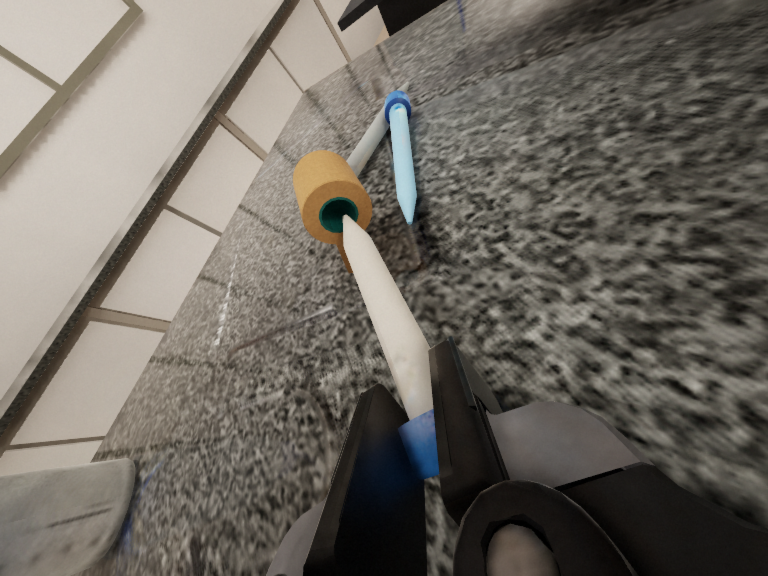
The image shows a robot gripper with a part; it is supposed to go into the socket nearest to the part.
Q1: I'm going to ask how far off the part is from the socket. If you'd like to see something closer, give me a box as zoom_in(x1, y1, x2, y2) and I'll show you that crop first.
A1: zoom_in(280, 170, 410, 300)
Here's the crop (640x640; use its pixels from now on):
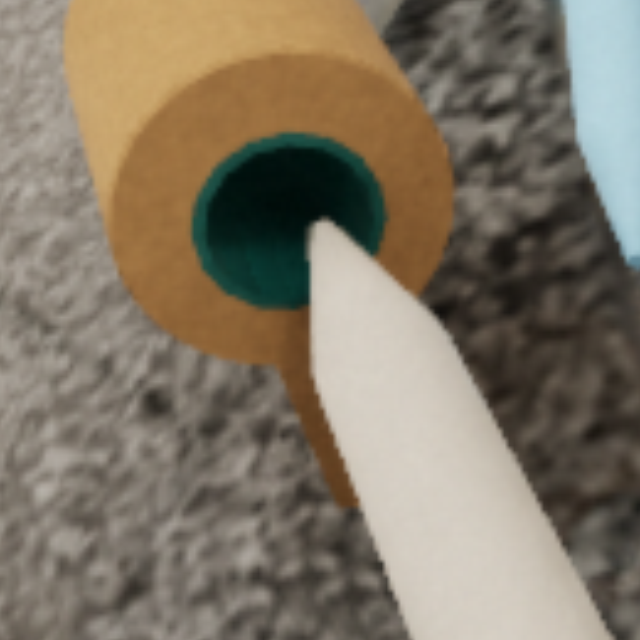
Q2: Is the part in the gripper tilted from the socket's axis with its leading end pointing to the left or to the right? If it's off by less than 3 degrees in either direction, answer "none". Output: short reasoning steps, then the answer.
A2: Leading end at (322, 232)
50 mm back along its center line: (485, 587)
If it were straight, that would be at (486, 582)
The difference has a component of 2.9 px to the left
At about 12.81 px/mm, that's 2.9 / 12.81 = 0.2 mm
Its rear end leans asin(0.2 / 50) = 0° that way
Final answer: none
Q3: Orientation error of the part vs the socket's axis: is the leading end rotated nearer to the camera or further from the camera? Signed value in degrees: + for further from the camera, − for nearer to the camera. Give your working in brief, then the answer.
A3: If it were straight, the part would be seen about 35° from end-on
It's seen about 35° from end-on
Its rear end leans 35 - 35 = 0°
Final answer: 0
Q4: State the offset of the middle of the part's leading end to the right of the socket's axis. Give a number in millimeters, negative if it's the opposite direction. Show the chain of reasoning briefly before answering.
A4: Leading end at (322, 232), socket at (291, 226)
Gap along the axis ≈ 2.9 mm
Pushed straight in, it lands at (315, 217)
Its miss has a component of 25.8 px to the right
Scale that way ≈ 9.45 px/mm
Offset = 25.8 / 9.45 = 2.7 mm
Final answer: 2.7
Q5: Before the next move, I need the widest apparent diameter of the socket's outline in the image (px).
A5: 171 px
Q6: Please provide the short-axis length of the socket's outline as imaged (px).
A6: 150 px
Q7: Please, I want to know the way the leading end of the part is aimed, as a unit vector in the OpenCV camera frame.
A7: [-0.35, -0.74, 0.57]
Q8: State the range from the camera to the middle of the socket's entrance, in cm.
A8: 12.4 cm
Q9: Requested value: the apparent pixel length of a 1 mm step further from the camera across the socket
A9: 8.4
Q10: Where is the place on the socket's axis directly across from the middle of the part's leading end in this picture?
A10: (298, 242)
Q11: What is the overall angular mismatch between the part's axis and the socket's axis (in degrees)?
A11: 1 degree
